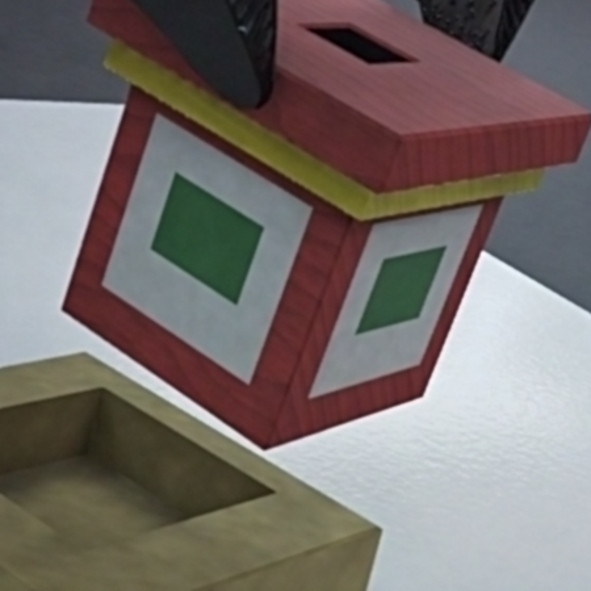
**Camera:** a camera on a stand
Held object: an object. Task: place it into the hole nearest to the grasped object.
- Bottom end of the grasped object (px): (246, 356)
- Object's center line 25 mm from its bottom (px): (286, 246)
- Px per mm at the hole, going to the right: 4.8
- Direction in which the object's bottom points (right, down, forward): [-0.34, 0.87, 0.35]
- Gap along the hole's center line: 36.2 mm
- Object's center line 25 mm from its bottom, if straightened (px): (274, 239)
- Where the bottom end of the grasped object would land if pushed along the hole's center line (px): (208, 516)
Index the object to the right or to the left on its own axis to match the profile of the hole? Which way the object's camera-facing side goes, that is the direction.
Left
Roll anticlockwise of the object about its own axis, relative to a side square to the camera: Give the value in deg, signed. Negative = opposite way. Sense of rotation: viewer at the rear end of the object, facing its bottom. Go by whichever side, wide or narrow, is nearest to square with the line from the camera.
-32
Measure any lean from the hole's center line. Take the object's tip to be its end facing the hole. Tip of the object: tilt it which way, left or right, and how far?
6° to the right
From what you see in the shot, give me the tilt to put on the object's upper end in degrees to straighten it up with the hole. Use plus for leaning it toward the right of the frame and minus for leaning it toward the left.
-6°
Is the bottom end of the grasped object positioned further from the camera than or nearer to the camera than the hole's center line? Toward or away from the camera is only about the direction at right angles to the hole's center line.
Nearer
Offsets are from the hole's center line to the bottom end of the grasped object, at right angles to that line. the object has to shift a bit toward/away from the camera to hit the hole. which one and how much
away, 14.7 mm
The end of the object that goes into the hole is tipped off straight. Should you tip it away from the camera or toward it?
toward
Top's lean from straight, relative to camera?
4° toward the camera.
